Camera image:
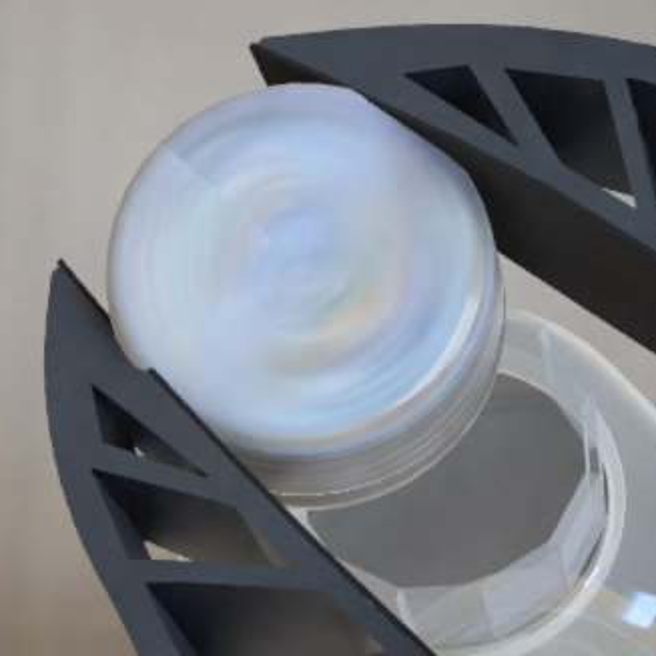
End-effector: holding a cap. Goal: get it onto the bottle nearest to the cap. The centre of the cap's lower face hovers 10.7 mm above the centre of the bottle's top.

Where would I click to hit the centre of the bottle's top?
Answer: [434, 443]
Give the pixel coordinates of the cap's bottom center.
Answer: [308, 320]
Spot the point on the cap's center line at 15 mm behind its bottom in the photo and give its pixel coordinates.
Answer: [301, 277]
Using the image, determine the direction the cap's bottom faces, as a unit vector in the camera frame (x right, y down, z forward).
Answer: [0.08, 0.31, 0.95]
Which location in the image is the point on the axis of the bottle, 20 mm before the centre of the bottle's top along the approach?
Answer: [416, 378]
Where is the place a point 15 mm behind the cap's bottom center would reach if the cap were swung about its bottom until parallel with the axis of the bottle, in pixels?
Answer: [290, 266]
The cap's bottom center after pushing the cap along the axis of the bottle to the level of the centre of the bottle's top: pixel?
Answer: [321, 356]
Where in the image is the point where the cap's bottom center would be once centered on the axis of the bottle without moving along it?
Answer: [425, 409]
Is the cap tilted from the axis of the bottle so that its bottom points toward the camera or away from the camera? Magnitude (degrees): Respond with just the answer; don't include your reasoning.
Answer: Away, 5.7 deg
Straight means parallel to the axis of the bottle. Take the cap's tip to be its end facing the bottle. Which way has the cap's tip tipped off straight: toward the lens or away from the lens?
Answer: Away from the lens, by 5.7°.
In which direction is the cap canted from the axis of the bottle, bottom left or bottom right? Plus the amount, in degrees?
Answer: Left, 2.8 deg
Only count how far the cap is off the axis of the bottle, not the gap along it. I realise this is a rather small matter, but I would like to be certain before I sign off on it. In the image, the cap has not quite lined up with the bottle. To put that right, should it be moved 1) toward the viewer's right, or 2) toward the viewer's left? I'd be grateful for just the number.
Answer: 1
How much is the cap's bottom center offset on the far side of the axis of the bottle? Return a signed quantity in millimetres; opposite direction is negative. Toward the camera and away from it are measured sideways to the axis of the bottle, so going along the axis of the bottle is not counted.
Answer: 13
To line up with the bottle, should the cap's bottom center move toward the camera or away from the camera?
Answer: Toward
